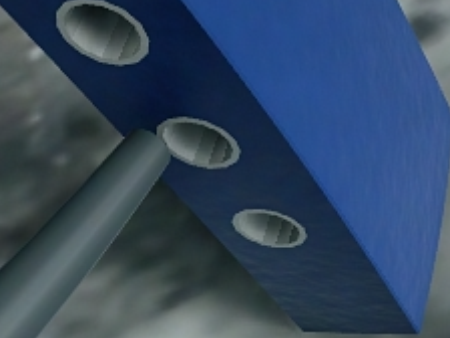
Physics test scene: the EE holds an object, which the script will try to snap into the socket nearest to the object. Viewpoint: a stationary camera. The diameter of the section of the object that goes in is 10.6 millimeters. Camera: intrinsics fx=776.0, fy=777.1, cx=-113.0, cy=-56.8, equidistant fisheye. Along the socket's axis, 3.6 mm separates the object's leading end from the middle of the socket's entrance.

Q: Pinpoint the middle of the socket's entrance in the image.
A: (197, 143)

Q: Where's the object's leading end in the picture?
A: (149, 146)

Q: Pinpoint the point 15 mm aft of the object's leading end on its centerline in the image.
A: (90, 219)

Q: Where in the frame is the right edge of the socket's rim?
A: (232, 156)

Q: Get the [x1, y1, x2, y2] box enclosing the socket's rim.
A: [163, 122, 232, 164]

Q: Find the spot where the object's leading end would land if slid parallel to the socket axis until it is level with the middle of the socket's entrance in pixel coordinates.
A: (157, 127)

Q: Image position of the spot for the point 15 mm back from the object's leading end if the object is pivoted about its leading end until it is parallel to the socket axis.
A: (112, 233)

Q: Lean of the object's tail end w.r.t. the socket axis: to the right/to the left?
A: left
